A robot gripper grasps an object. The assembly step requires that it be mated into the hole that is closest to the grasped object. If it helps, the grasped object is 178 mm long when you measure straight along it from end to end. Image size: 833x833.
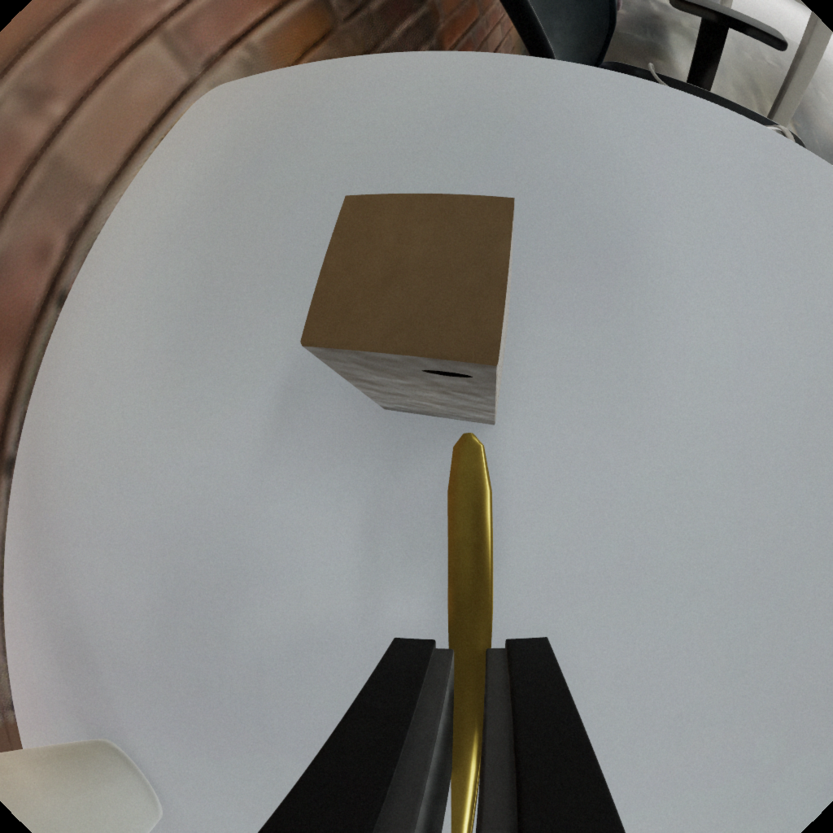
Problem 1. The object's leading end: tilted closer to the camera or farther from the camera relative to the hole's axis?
Farther
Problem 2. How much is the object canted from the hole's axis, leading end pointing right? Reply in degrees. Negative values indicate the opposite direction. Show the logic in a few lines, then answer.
Leading end at (468, 433)
50 mm back along its center line: (467, 727)
If it were straight, that would be at (412, 717)
The difference has a component of 54.9 px right
At about 5.9 px/mm, that's 54.9 / 5.9 = 9.3 mm
Its rear end leans asin(9.3 / 50) = 11° that way, so its leading end points left
=> -11
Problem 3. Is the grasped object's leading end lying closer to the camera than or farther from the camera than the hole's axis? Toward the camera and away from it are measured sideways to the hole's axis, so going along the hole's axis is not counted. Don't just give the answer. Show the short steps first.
Leading end at (468, 433), hole at (447, 373)
Gap along the axis ≈ 7.4 mm
Pushed straight in, it lands at (475, 388)
Its miss has a component of 9.6 px farther from the camera
Scale that way ≈ 1.7 px/mm
Offset = 9.6 / 1.7 = 5.6 mm
=> Farther
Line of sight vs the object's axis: 81°
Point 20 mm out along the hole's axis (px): (423, 511)
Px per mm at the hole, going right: 6.9
